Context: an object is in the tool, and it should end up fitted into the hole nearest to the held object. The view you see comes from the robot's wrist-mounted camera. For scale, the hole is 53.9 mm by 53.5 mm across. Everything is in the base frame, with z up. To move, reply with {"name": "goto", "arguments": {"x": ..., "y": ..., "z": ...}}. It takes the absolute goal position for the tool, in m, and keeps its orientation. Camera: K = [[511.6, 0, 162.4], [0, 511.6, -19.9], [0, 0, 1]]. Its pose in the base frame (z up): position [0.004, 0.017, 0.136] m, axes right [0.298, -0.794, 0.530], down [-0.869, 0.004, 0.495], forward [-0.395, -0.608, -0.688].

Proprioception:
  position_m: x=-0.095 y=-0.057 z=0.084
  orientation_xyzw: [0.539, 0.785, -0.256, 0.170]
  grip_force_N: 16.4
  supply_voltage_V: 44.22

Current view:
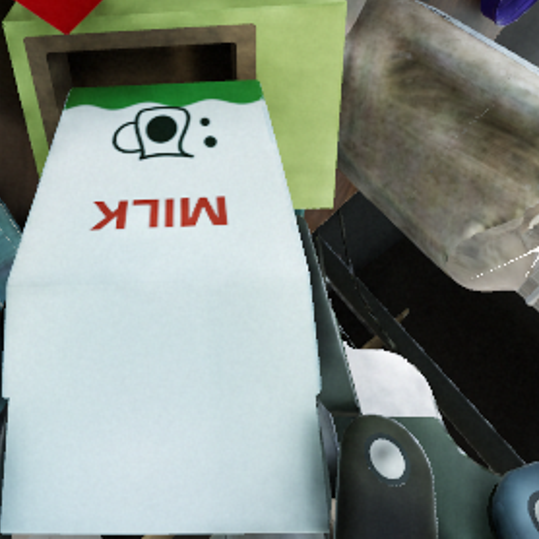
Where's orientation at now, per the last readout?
[0.539, 0.785, -0.256, 0.170]
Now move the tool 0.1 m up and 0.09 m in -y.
{"name": "goto", "arguments": {"x": -0.095, "y": -0.147, "z": 0.184}}
